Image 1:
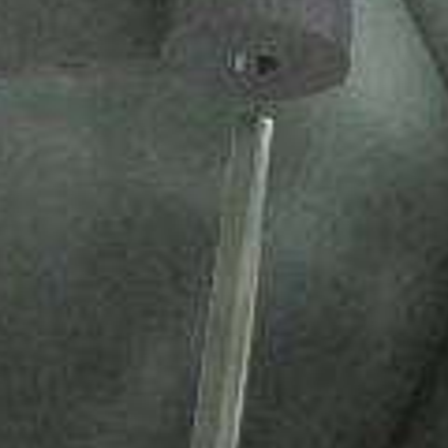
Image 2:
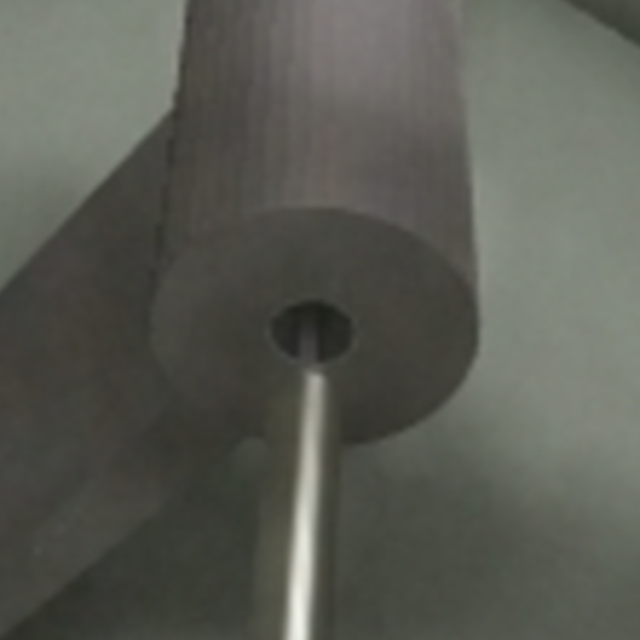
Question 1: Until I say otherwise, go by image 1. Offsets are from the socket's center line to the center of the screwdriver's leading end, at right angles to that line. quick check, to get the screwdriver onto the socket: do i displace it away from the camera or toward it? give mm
away from the camera, 2 mm
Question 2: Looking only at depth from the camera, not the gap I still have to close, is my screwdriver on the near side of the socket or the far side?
It's on the near side.
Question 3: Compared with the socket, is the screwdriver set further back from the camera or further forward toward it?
Further forward
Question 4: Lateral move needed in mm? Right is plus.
-1 mm
